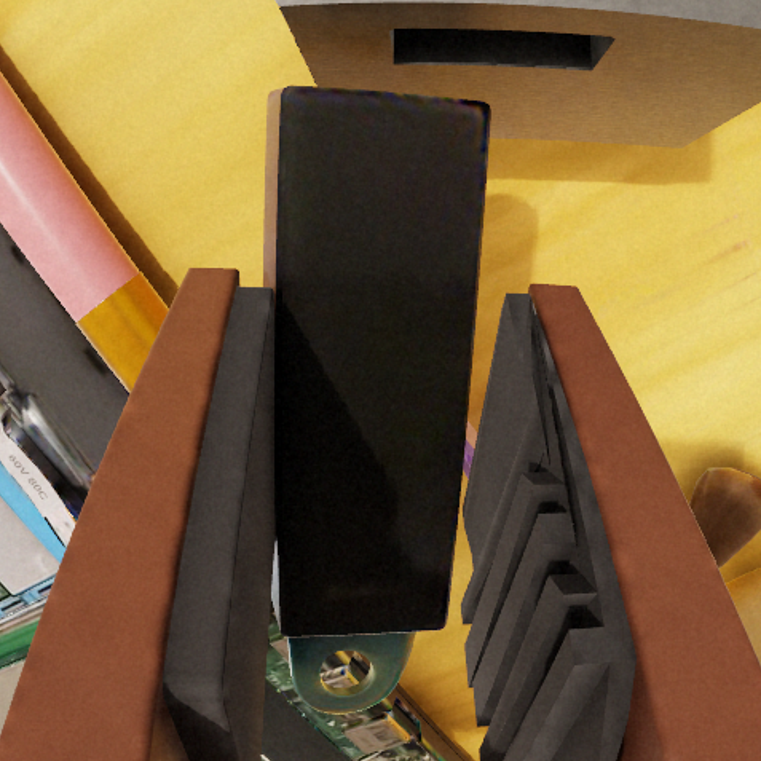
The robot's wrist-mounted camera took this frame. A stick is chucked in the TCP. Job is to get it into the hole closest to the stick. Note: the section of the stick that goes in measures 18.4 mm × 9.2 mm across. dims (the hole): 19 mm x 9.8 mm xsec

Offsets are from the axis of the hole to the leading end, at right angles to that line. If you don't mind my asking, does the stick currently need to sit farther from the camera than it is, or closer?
farther

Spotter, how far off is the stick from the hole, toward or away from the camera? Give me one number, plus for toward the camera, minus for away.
+1 mm

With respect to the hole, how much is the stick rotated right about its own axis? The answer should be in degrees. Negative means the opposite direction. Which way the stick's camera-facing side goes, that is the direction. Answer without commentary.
19

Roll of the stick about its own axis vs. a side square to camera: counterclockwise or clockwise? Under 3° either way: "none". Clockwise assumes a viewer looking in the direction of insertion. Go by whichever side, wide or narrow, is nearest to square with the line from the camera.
Clockwise

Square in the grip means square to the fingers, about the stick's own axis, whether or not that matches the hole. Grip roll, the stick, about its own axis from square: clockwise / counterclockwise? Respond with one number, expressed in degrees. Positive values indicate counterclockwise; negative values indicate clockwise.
-13

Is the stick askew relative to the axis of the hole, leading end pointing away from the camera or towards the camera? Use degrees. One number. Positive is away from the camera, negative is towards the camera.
-14

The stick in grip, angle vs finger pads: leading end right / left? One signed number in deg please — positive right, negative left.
0
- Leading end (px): x=377, y=91
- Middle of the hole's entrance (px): x=499, y=49
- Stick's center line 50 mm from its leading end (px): x=350, y=584
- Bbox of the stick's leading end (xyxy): [267, 84, 494, 100]
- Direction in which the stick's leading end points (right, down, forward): [0.07, -0.93, -0.35]
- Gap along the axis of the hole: 4 mm
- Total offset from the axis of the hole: 11 mm
